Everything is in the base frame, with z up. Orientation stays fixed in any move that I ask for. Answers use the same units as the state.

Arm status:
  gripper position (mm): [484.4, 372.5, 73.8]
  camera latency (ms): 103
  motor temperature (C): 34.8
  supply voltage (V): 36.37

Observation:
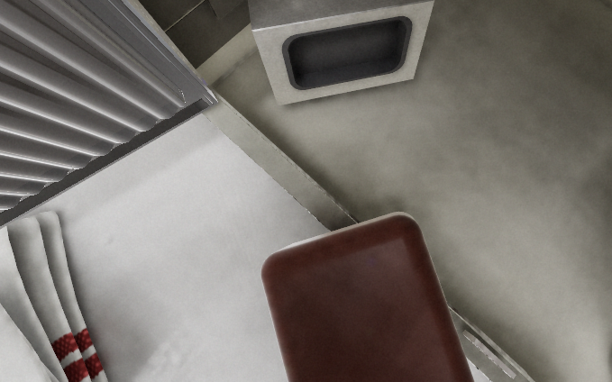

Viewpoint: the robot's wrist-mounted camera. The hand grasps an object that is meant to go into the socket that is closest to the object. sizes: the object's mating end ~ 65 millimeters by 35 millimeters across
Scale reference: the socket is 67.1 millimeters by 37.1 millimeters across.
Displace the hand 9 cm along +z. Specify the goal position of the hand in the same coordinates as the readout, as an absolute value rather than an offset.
[484.4, 372.5, 163.8]
